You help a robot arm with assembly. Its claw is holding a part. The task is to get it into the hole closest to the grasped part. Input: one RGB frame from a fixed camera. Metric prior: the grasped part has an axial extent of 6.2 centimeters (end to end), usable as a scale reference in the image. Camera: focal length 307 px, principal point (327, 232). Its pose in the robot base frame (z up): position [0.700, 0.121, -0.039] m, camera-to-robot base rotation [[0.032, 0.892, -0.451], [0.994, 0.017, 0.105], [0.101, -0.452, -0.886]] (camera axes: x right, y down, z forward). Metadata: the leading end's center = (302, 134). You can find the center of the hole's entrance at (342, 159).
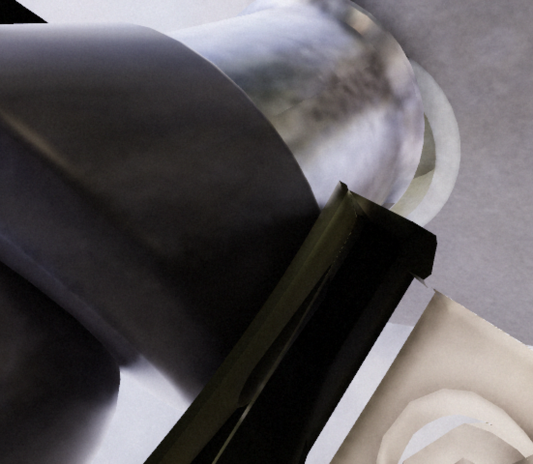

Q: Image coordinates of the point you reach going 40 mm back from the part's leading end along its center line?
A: (62, 286)
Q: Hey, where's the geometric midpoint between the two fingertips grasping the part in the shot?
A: (232, 217)
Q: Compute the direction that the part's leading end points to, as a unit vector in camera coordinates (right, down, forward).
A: [0.50, -0.56, 0.66]
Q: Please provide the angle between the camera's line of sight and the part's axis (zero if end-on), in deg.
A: 41°
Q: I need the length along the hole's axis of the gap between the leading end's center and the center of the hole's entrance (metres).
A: 0.0176 m
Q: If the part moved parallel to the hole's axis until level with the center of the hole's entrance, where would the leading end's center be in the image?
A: (347, 105)
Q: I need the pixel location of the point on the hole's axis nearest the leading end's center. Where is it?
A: (302, 193)
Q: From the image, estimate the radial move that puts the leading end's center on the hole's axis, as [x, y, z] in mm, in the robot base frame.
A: [4.6, 0.4, -12.0]
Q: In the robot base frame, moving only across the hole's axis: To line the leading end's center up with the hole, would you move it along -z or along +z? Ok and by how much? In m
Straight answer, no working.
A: -z, 0.0120 m
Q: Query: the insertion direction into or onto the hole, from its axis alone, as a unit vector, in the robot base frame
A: [-0.78, 0.56, -0.28]
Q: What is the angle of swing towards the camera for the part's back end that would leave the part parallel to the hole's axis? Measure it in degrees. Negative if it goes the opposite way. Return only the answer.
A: 0
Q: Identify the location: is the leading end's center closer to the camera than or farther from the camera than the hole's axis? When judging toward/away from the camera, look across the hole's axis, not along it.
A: Closer
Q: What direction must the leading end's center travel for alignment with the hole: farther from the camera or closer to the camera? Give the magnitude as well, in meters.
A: Farther, 0.0093 m
